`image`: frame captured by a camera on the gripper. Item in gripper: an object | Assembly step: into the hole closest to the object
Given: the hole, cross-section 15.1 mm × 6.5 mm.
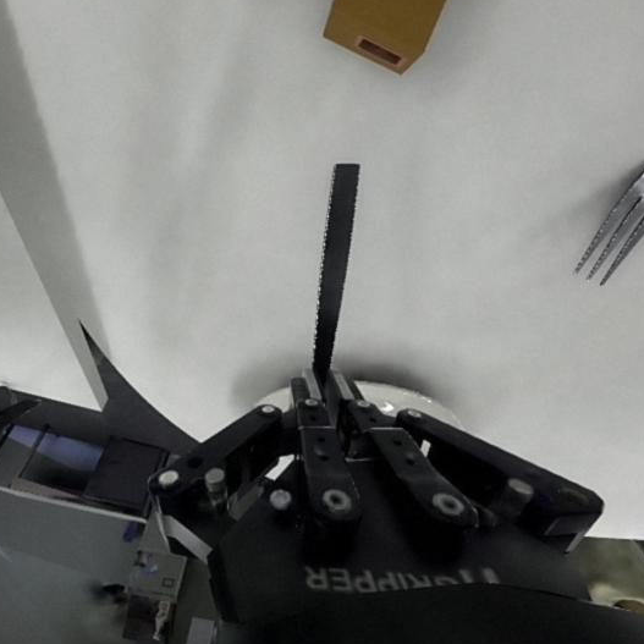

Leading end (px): (347, 164)
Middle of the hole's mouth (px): (379, 52)
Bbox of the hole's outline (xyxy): [357, 38, 402, 65]
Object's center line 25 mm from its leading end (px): (338, 235)
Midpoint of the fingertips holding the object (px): (318, 384)
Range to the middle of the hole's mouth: 16.3 cm
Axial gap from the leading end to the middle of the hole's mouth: 31.2 mm
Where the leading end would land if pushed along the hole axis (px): (389, 55)
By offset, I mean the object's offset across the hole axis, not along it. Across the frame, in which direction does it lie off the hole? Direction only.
right
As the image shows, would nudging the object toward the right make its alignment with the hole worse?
Yes
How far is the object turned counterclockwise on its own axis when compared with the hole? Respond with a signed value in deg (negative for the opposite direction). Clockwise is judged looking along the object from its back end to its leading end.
0
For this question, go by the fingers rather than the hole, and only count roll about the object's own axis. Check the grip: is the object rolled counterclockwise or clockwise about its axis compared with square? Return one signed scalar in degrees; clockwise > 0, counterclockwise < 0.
+1
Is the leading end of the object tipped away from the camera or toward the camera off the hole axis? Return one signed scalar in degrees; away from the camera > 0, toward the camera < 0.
+1
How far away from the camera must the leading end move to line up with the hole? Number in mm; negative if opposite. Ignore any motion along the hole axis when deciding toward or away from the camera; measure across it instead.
+0.5
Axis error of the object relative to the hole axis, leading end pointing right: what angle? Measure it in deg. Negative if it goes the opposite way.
-18
